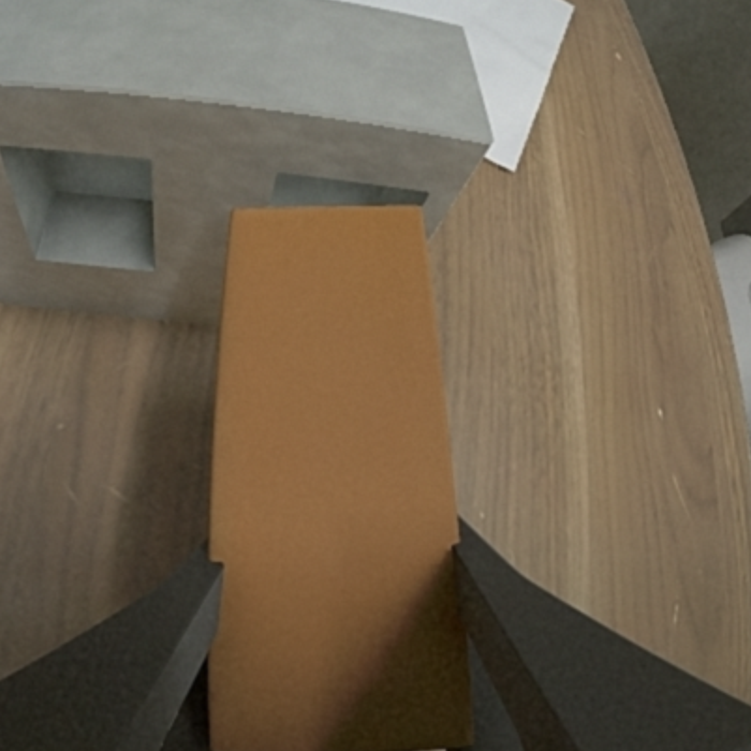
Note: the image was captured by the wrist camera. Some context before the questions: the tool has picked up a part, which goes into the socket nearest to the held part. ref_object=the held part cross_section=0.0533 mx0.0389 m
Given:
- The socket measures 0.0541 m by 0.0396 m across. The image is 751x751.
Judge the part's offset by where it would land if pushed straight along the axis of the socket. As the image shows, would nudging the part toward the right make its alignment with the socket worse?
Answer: No
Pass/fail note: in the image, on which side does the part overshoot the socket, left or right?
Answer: Left
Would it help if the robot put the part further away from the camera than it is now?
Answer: Yes
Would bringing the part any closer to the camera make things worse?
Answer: Yes
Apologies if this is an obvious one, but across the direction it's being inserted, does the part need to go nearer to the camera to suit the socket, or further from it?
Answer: further
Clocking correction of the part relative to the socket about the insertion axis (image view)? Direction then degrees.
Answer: CW 14 deg
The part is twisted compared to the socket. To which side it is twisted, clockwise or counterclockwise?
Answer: Counterclockwise
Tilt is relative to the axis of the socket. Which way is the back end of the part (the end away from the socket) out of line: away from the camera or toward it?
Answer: Toward it
